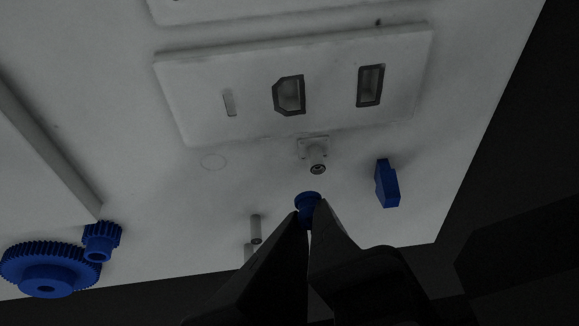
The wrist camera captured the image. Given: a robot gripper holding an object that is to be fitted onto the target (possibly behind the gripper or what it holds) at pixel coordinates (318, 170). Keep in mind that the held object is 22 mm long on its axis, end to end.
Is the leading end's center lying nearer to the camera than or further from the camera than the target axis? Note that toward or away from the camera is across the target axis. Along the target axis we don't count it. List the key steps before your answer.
Leading end at [307, 198], target at [318, 170]
Gap along the axis ≈ 14.5 mm
Pushed straight on, it lands at [303, 176]
Its miss has a component of 4.0 px further from the camera
Scale that way ≈ 1.15 px/mm
Offset = 4.0 / 1.15 = 3.5 mm
=> Further

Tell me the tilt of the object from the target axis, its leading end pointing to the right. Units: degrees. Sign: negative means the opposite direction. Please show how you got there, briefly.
Leading end at [307, 198]
10 mm back along its center line: [310, 214]
If it were straight, that would be at [310, 214]
The difference has a component of 0.4 px to the right
At about 2.0 px/mm, that's 0.4 / 2.0 = 0.2 mm
Its rear end leans asin(0.2 / 10) = 1° that way, so its leading end points to the left
=> -1

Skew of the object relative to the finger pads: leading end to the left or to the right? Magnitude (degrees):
0°

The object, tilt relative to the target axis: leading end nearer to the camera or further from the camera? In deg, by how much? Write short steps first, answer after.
If it were straight, the object would be seen about 55° from end-on
It's seen about 56° from end-on
Its rear end leans 56 - 55 = 1° further from the camera, so its leading end points nearer to the camera
=> Nearer, 1°

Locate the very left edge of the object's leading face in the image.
[293, 201]

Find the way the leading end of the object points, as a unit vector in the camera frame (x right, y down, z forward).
[-0.14, -0.76, 0.64]
